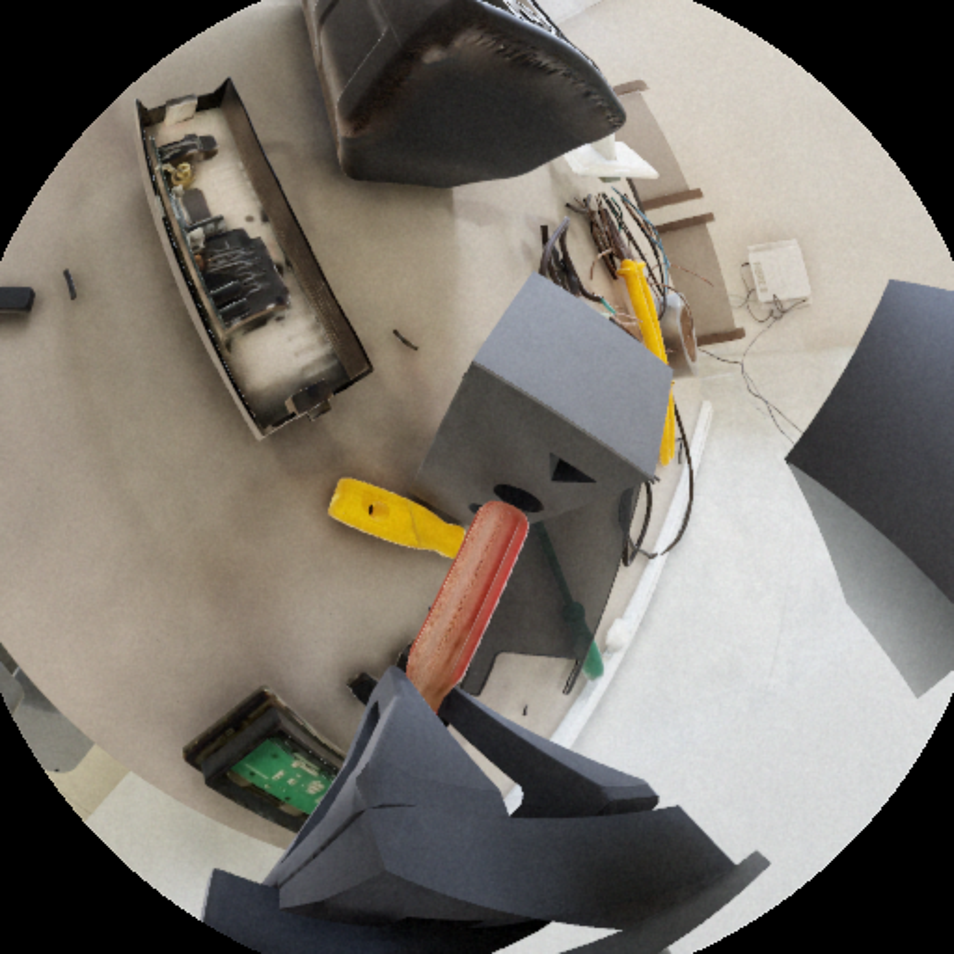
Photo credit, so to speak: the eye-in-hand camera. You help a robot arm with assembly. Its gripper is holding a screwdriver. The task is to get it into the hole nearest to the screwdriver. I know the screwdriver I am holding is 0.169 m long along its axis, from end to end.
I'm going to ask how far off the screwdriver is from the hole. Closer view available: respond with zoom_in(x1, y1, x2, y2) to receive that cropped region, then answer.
zoom_in(330, 400, 610, 680)
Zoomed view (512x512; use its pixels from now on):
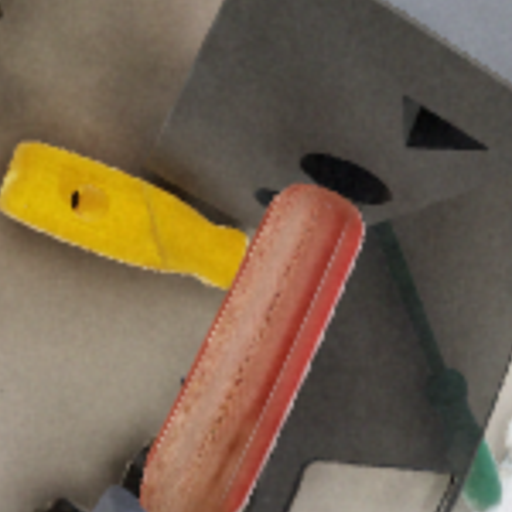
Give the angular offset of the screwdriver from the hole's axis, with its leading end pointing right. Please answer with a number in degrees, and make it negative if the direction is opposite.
-1
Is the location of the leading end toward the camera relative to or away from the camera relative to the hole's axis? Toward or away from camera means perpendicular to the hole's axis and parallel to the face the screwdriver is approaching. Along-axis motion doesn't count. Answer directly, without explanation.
toward
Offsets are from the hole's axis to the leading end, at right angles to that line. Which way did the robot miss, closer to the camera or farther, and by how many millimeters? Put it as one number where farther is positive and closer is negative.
-5.0 mm
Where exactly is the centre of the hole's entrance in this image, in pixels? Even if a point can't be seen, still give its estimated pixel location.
[344, 180]
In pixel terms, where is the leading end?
[328, 194]
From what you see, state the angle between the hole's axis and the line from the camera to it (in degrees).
69
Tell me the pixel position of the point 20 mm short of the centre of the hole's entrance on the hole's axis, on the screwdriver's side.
[303, 271]
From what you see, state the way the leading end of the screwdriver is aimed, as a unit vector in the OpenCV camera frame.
[0.41, -0.83, 0.37]
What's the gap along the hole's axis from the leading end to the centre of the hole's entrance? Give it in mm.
5.8 mm
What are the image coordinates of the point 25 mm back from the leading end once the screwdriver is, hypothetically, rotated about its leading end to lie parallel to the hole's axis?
[271, 316]
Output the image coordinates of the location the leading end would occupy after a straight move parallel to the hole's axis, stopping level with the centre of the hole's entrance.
[340, 167]
